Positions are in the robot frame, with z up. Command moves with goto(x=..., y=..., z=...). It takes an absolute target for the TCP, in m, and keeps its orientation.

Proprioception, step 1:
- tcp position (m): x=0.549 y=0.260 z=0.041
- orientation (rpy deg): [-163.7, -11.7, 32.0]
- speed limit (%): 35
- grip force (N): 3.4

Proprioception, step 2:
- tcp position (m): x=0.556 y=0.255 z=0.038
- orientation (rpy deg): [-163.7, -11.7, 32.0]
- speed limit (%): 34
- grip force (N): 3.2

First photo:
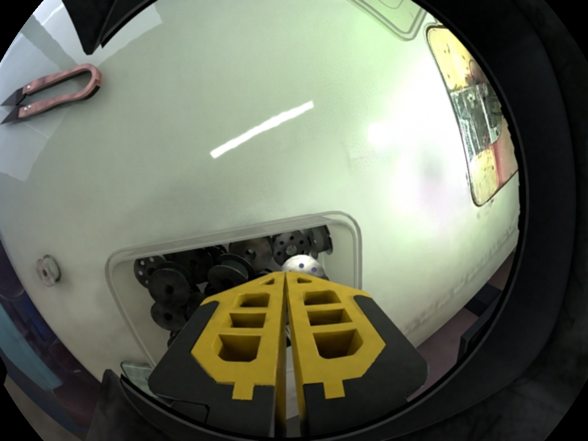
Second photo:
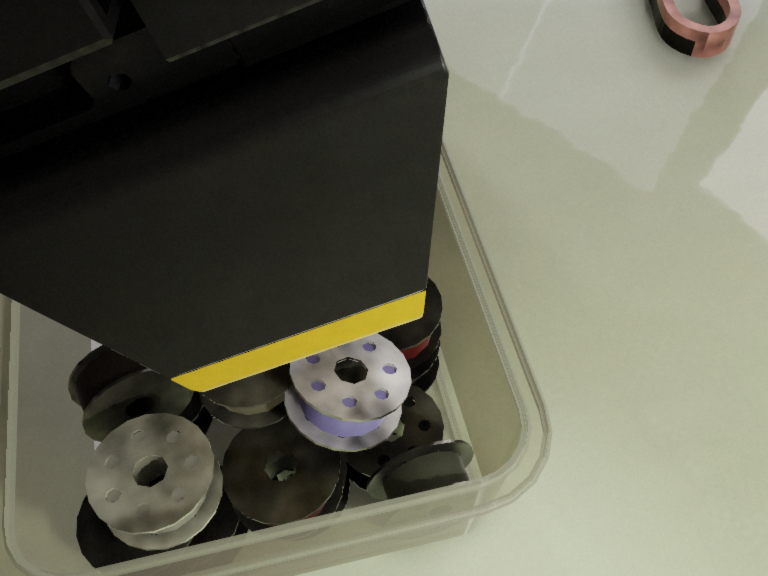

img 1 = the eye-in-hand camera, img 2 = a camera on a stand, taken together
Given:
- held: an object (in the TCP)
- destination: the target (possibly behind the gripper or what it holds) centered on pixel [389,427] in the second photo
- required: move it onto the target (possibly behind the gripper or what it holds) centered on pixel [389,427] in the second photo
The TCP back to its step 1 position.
goto(x=0.549, y=0.260, z=0.041)

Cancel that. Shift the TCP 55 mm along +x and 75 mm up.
goto(x=0.611, y=0.255, z=0.113)
